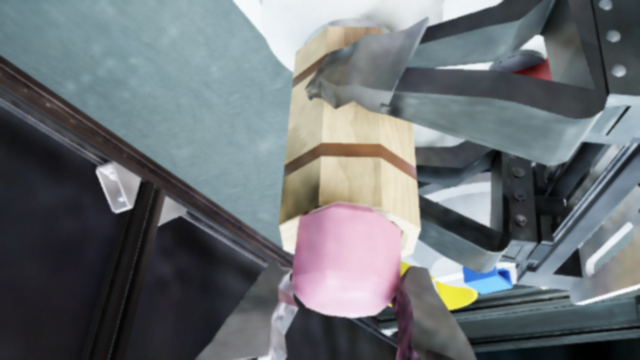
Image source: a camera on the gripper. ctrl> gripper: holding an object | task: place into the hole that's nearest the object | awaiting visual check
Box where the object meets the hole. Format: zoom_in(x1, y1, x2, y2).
zoom_in(230, 70, 520, 360)
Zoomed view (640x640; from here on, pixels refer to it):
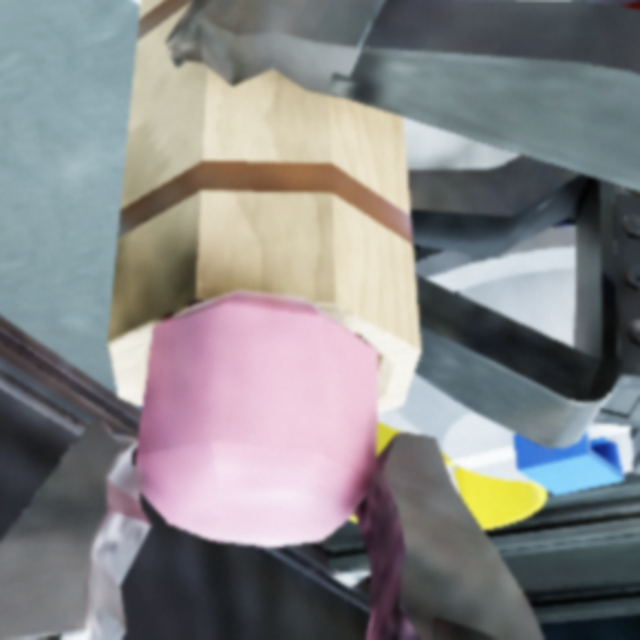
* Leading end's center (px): (263, 326)
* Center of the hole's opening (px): (260, 376)
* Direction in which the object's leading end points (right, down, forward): [0.10, -0.86, 0.50]
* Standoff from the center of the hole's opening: 2.0 mm
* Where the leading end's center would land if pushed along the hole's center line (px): (263, 312)
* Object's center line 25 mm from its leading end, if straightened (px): (261, 521)

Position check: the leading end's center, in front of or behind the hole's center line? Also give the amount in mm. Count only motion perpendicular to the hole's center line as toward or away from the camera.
In front, 18.4 mm

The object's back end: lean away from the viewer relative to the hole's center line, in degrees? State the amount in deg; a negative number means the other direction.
+2

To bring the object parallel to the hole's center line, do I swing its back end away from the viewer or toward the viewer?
Toward

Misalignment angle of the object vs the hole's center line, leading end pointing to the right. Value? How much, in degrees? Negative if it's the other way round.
+3
